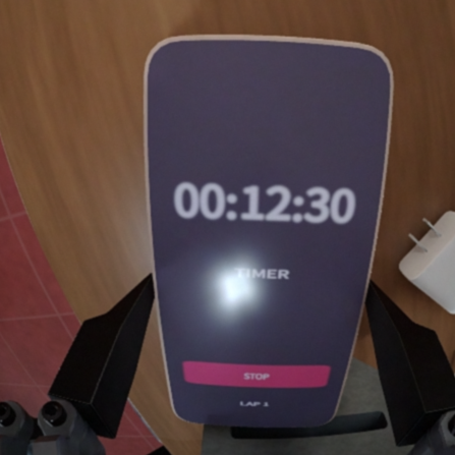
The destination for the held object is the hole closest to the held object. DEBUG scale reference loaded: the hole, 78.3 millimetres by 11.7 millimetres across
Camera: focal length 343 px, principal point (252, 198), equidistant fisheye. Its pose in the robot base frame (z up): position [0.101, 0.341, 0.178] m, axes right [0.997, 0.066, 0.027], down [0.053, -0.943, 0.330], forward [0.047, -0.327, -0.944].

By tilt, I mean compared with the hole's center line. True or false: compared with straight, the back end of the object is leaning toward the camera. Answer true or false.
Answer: false

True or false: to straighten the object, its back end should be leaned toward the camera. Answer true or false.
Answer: true

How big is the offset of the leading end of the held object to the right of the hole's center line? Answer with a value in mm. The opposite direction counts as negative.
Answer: -28.0

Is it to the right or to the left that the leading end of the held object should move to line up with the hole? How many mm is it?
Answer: 28.0 mm right

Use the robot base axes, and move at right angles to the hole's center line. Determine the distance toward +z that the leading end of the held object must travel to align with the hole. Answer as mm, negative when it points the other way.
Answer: 2.6

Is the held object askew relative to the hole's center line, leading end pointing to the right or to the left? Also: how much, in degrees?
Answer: 1.3 deg right

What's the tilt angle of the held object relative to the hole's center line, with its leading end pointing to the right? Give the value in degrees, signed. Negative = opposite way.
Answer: 1.3

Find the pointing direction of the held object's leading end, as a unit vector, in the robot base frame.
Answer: [0.03, -1.00, 0.05]

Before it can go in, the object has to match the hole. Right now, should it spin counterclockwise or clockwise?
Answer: counterclockwise

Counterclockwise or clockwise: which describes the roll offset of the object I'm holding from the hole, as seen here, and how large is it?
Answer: Clockwise, 2.6°.

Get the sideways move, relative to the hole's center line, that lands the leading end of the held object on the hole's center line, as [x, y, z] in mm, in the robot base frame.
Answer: [28.3, 0.6, 2.6]

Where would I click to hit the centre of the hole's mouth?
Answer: (311, 427)

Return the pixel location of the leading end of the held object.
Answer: (253, 421)

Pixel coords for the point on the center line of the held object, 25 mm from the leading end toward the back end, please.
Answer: (255, 389)

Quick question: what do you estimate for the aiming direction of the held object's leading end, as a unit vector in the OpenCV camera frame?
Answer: [-0.03, 0.96, 0.28]

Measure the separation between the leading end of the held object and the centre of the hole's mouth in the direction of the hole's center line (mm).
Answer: 3.1

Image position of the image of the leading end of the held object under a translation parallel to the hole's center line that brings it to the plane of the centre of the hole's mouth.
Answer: (253, 425)

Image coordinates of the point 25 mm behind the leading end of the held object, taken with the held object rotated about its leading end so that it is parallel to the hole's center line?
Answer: (256, 391)
